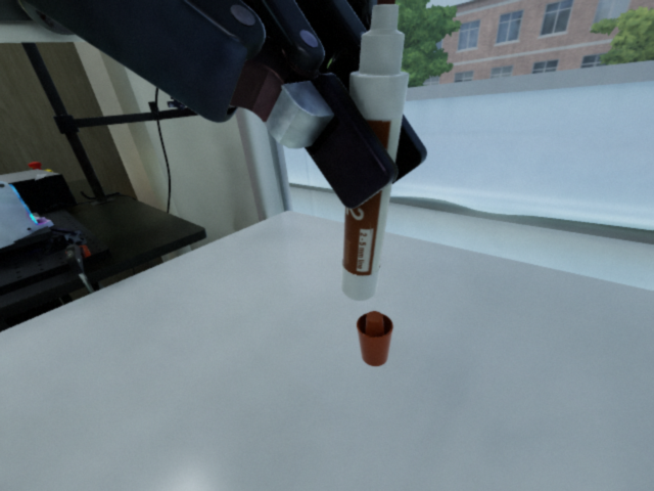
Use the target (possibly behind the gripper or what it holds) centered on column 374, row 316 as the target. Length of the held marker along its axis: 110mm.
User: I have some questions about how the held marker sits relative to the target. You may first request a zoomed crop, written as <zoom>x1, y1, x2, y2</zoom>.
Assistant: <zoom>290, 200, 430, 340</zoom>
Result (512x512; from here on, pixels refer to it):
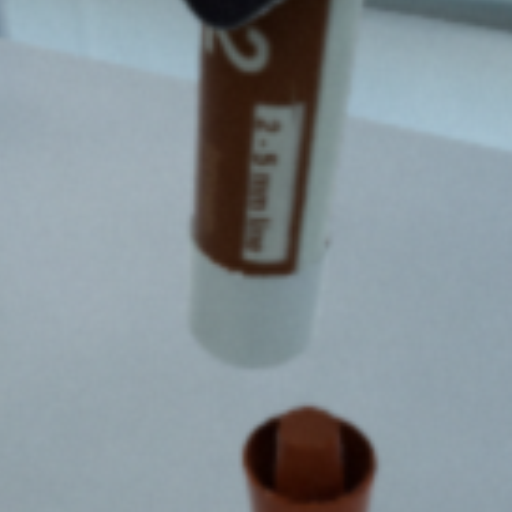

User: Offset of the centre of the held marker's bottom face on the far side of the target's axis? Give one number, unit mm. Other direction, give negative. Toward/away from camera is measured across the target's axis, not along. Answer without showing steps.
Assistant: +2.5

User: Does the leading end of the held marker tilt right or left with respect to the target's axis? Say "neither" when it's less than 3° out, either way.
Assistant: Left

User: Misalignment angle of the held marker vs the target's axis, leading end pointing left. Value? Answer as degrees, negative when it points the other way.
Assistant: +5.3
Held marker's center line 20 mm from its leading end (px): (260, 208)
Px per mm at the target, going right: 7.3

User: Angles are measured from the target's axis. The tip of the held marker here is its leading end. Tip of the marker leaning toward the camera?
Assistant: No

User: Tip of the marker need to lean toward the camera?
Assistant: Yes
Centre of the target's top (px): (308, 425)
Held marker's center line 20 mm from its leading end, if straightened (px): (246, 192)
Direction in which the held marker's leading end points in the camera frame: [0.01, 0.79, 0.61]
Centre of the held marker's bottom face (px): (251, 322)
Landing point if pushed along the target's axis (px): (254, 413)
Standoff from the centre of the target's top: 15.8 mm
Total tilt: 11.4°
